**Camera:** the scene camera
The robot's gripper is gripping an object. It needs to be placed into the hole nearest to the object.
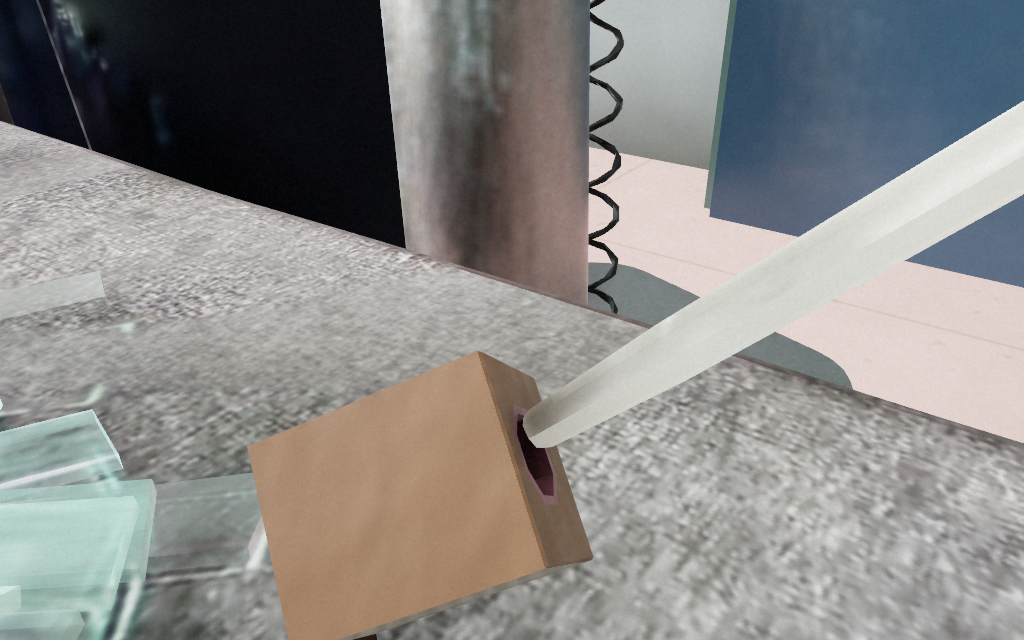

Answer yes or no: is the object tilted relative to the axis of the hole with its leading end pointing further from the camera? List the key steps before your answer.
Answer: If it were straight, the object would be seen about 75° from end-on
It's seen about 70° from end-on
Its back end leans 75 - 70 = 5° nearer to the camera, so its leading end points further from the camera
Answer: yes
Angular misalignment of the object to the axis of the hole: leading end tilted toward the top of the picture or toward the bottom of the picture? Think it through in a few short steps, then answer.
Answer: Leading end at [532, 433]
50 mm back along its center line: [795, 279]
If it were straight, that would be at [817, 323]
The difference has a component of 47.7 px toward the top of the picture
At about 6.44 px/mm, that's 47.7 / 6.44 = 7.4 mm
Its back end leans asin(7.4 / 50) = 9° that way, so its leading end points toward the bottom of the picture
Answer: down
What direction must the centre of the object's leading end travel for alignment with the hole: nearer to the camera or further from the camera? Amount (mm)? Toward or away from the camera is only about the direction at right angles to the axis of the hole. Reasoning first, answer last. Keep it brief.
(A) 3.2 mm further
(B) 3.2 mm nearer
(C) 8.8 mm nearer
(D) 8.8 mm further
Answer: Leading end at [532, 433], hole at [535, 454]
Gap along the axis ≈ 1.7 mm
Pushed straight in, it lands at [523, 436]
Its miss has a component of 4.8 px nearer to the camera
Scale that way ≈ 1.52 px/mm
Offset = 4.8 / 1.52 = 3.2 mm
Answer: A
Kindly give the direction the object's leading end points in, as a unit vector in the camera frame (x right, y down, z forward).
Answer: [-0.80, 0.51, 0.30]
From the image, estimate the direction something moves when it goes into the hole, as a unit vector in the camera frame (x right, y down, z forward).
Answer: [-0.90, 0.38, 0.23]
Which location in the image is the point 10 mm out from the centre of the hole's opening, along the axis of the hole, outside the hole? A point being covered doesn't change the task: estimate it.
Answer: [588, 435]
